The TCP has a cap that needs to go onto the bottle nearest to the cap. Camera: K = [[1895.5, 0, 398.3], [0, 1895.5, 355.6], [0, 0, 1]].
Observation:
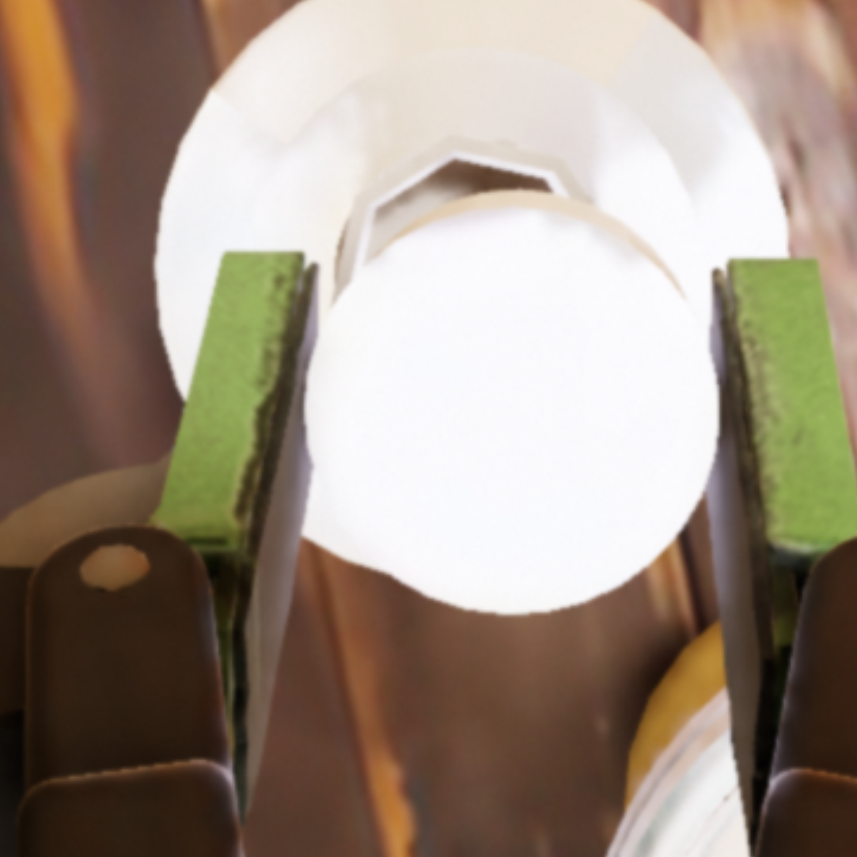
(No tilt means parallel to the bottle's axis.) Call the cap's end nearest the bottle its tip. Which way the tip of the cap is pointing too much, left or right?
It points too much to the right.

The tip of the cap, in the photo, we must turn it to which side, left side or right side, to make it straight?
left

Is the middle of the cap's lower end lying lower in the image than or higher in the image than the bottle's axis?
lower

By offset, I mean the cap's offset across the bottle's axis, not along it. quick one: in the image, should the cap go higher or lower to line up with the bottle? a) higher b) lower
a

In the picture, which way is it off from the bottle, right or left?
right

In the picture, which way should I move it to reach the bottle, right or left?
left

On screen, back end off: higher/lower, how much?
Lower, 6°

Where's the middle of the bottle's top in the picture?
x=476, y=282

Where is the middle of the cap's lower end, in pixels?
x=516, y=374

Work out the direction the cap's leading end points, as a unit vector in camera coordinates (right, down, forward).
[0.09, -0.16, 0.98]

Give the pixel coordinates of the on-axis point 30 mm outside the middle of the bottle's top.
x=480, y=290

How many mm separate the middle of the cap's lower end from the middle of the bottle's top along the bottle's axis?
Unclear from nearly end-on: about 4 to 23 mm. A look from the side would help.

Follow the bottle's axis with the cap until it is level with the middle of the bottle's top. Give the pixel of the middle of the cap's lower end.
x=513, y=369
